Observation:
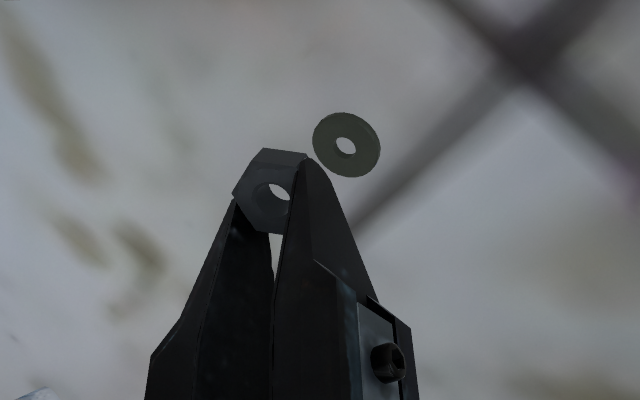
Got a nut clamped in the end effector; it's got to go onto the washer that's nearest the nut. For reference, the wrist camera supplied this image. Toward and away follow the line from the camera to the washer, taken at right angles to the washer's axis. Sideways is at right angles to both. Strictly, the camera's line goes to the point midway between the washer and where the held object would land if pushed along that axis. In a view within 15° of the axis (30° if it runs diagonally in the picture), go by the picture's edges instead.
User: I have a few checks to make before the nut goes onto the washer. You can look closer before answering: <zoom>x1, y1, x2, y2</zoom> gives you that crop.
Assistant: <zoom>170, 10, 420, 260</zoom>
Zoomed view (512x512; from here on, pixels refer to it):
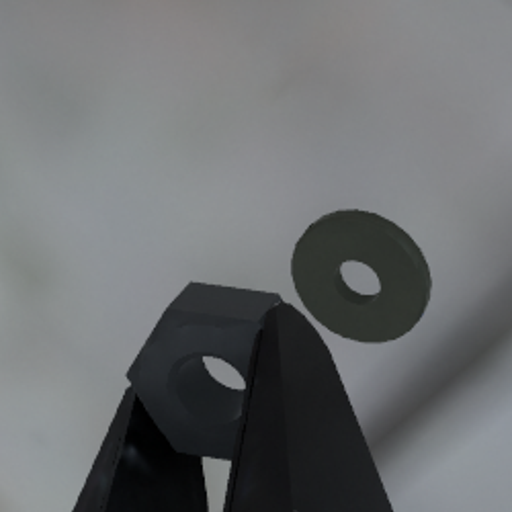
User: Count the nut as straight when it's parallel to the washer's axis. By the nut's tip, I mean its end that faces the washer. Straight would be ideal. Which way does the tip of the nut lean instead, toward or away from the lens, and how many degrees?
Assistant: Away from the lens, 10°
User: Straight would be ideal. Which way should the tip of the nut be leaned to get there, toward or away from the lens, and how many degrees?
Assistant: Toward the lens, 10°
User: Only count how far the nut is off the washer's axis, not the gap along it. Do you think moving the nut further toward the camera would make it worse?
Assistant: Yes
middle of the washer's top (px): (356, 283)
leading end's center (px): (237, 355)
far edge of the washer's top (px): (321, 327)
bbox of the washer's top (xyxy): [290, 217, 424, 345]
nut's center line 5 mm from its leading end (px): (220, 378)
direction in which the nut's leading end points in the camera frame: [0.28, -0.46, 0.85]
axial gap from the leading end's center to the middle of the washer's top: 22.0 mm
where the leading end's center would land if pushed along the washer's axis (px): (322, 249)
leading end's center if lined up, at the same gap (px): (276, 392)
